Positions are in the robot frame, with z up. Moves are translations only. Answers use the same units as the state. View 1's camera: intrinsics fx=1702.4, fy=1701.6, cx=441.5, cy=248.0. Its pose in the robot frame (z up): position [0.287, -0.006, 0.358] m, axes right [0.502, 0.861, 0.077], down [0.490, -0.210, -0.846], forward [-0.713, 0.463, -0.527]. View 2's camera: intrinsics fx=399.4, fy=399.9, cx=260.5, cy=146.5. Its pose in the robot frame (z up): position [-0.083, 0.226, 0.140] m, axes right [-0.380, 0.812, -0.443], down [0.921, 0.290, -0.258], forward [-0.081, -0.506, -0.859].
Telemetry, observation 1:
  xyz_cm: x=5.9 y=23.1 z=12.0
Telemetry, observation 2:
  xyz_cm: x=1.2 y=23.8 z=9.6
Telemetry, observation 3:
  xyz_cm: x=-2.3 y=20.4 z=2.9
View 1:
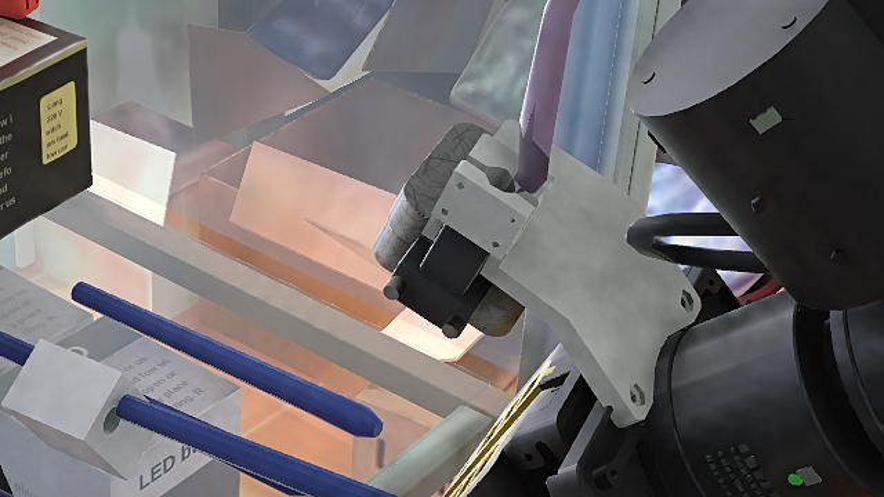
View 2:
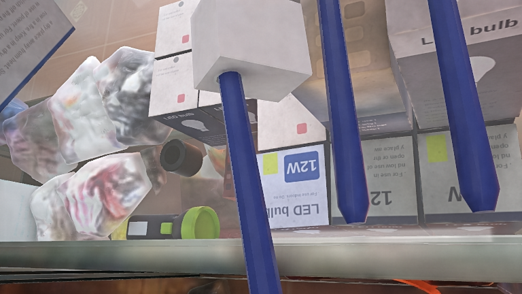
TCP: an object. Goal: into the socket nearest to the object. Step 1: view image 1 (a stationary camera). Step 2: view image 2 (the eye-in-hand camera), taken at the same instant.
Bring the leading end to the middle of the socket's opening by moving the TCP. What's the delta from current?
x=0.0 y=-0.3 z=-0.5
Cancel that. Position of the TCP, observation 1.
x=5.9 y=23.1 z=12.0
